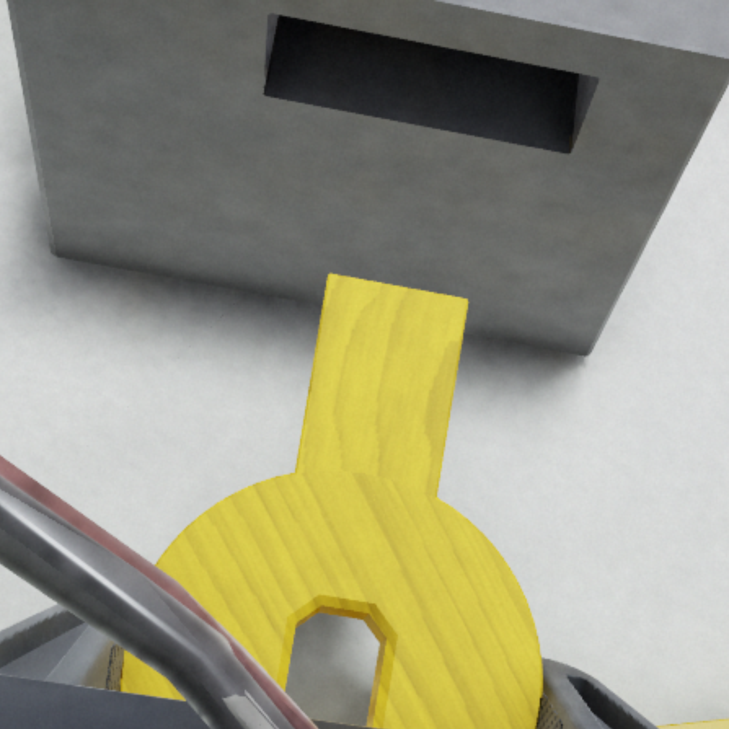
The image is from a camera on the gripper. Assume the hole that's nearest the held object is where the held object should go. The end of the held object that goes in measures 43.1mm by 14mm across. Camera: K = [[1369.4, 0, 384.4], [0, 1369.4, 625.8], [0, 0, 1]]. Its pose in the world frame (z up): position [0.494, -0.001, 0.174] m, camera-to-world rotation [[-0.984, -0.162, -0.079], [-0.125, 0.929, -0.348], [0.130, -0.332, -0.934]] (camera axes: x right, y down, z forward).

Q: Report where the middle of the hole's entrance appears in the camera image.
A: [426, 86]

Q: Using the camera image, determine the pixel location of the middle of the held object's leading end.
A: [394, 302]

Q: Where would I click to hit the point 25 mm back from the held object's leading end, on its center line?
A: [363, 488]

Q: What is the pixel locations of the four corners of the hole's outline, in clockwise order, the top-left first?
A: [268, 12], [600, 77], [570, 154], [263, 95]

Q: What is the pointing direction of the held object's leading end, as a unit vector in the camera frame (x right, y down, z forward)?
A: [0.16, -0.98, 0.08]

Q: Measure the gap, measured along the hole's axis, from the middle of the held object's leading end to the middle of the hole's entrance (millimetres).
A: 33.5 mm

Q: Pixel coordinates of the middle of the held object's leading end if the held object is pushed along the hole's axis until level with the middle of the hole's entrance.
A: [423, 98]

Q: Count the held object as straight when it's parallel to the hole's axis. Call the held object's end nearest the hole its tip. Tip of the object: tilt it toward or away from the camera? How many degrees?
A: Away, 16°

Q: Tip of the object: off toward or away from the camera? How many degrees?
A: Toward, 16°

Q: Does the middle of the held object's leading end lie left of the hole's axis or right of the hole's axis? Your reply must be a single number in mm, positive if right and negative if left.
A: -0.2

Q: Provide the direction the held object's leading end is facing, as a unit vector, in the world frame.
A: [0.00, -0.96, 0.28]

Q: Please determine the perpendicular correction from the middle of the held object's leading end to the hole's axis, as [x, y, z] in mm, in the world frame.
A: [0.0, 0.0, 2.3]

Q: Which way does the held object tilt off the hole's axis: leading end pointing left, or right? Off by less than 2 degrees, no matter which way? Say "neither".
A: neither

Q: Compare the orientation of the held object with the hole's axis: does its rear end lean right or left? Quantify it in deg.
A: Left, 1 degree

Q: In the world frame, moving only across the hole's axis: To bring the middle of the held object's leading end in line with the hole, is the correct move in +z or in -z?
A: +z

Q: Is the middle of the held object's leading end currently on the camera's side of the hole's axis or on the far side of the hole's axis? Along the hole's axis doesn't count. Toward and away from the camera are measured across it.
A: Far side

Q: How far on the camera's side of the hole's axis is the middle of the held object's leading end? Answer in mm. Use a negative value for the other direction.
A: -2.3

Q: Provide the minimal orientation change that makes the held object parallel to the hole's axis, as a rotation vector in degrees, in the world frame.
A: [16, 0, 0]
